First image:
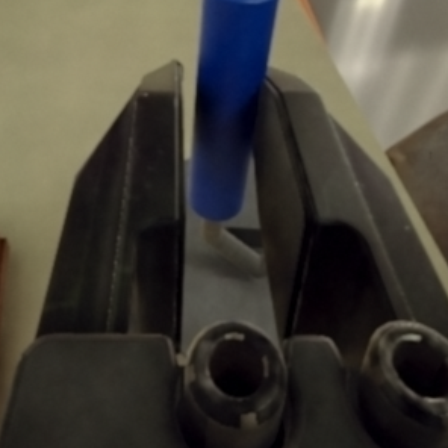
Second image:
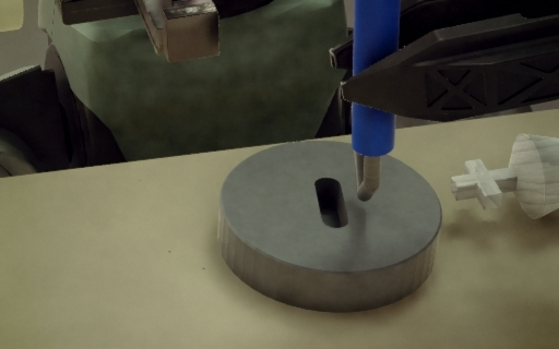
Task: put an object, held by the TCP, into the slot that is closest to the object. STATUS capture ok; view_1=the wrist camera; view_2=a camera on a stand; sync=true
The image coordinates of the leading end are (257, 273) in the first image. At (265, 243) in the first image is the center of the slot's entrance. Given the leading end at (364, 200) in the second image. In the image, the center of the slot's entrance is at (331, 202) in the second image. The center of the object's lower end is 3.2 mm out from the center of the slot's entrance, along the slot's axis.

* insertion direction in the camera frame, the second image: [-0.07, 0.81, 0.58]
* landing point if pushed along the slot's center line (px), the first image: (255, 279)
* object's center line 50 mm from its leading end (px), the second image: (368, 64)
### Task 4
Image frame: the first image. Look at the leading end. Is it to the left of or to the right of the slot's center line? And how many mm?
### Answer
left, 0.4 mm
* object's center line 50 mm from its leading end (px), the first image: (287, 137)
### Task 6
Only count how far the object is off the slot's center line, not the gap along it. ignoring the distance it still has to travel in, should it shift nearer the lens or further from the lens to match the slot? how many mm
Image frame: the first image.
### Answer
further from the lens, 10.3 mm
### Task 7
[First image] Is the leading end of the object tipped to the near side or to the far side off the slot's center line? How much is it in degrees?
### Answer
near side, 5 degrees
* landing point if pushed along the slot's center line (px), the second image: (363, 208)
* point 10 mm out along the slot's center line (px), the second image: (334, 176)
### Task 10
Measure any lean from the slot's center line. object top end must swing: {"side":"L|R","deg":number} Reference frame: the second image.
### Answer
{"side":"R","deg":5}
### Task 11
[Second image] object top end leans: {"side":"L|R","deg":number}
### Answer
{"side":"L","deg":5}
